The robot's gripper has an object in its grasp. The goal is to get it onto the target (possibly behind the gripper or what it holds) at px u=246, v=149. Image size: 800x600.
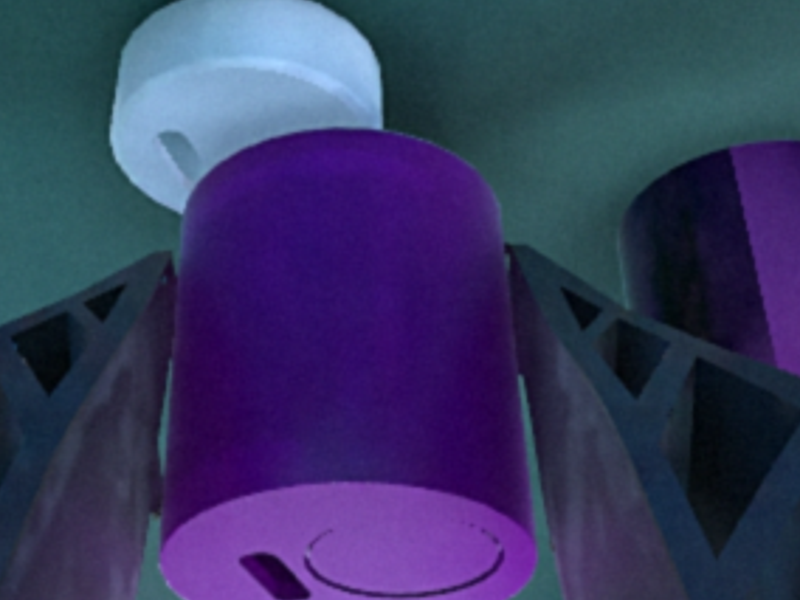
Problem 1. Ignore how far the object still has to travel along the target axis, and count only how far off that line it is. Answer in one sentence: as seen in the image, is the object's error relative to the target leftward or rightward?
Its error is rightward.
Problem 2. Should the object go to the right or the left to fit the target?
It should go to the left.
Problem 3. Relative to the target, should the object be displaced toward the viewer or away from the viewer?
Toward the viewer
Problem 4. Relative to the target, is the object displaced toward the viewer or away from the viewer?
Away from the viewer
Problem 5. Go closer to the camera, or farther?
Closer.
